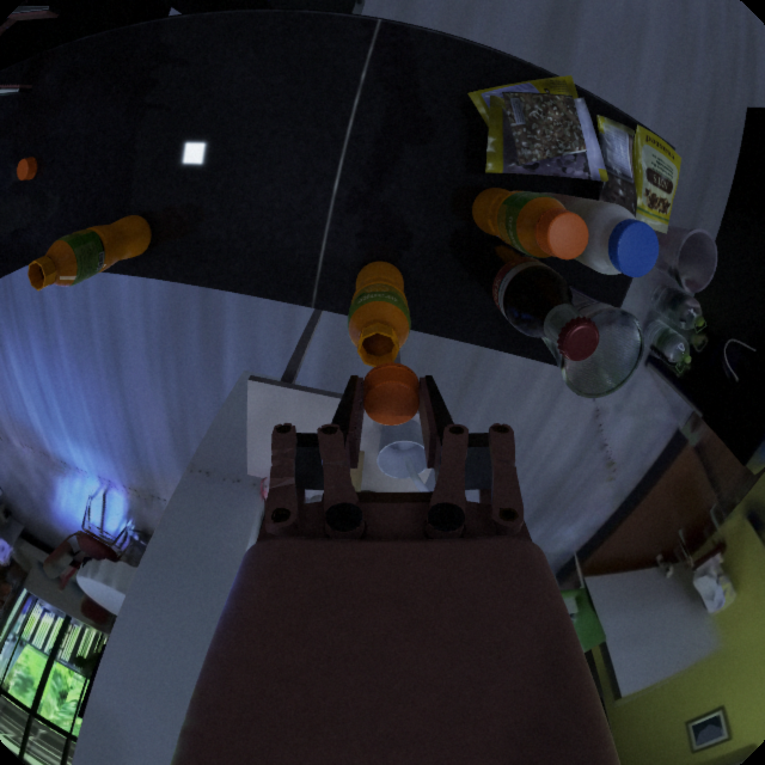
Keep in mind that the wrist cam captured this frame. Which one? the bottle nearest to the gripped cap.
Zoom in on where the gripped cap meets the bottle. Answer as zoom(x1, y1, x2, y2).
zoom(330, 320, 460, 450)
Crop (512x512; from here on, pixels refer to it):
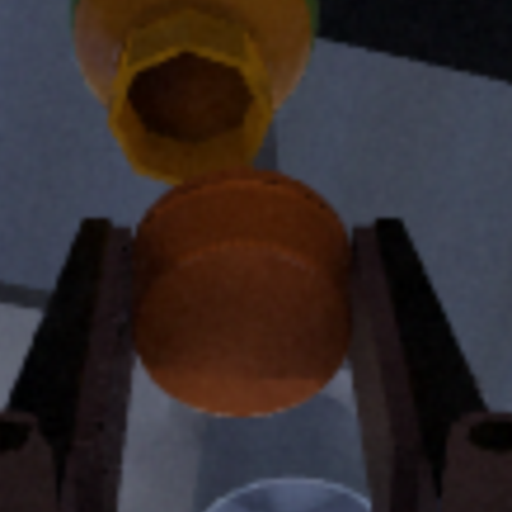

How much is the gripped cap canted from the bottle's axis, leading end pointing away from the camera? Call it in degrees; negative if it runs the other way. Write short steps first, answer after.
Leading end at (240, 262)
10 mm back along its center line: (241, 305)
If it were straight, that would be at (242, 301)
The difference has a component of 3.6 px farther from the camera
At about 6.05 px/mm, that's 3.6 / 6.05 = 0.6 mm
Its tail end leans asin(0.6 / 10) = 3° that way, so its leading end points closer to the camera
Final answer: -3

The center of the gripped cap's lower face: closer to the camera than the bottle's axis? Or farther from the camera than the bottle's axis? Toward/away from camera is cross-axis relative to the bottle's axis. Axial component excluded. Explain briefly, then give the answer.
Leading end at (240, 262), bottle at (190, 119)
Gap along the axis ≈ 32.1 mm
Pushed straight on, it lands at (236, 157)
Its miss has a component of 38.9 px farther from the camera
Scale that way ≈ 5.52 px/mm
Offset = 38.9 / 5.52 = 7.0 mm
Final answer: Farther

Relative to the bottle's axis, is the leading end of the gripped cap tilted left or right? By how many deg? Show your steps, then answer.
Leading end at (240, 262)
10 mm back along its center line: (241, 305)
If it were straight, that would be at (242, 301)
The difference has a component of 0.3 px left
At about 7.22 px/mm, that's 0.3 / 7.22 = 0.0 mm
Its tail end leans asin(0.0 / 10) = 0° that way
Final answer: 0 deg

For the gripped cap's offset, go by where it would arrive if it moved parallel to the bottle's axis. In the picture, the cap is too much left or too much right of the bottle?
Too much right
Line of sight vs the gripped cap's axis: 36 deg
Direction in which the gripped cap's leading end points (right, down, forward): [0.00, -0.57, 0.82]
